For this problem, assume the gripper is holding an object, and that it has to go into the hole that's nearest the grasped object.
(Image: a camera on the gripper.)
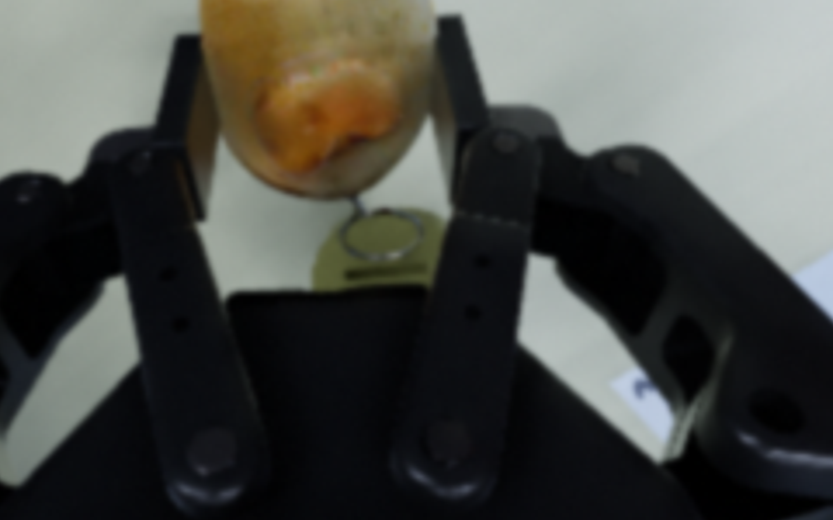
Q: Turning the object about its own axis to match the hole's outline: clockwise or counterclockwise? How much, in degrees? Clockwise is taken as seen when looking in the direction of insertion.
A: clockwise, 1°
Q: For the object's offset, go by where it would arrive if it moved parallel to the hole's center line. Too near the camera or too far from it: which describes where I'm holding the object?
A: Too near the camera.
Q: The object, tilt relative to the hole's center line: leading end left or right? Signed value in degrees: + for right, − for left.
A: -1
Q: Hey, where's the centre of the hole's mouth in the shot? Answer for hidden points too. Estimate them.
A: (386, 271)
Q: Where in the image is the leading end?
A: (384, 259)
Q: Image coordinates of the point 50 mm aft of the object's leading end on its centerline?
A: (370, 153)
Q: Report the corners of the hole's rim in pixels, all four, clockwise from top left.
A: (343, 270), (428, 262), (429, 273), (343, 281)
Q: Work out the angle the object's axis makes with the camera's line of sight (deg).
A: 33°
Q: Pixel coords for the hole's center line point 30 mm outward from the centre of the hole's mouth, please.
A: (377, 219)
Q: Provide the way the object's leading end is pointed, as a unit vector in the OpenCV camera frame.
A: [0.15, 0.62, 0.77]
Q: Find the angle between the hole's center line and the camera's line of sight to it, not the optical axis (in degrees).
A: 32°
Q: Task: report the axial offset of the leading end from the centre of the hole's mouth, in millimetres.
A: 11.5 mm
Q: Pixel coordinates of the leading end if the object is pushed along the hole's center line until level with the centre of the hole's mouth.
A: (387, 277)
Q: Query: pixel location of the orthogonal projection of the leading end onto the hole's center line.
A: (383, 252)
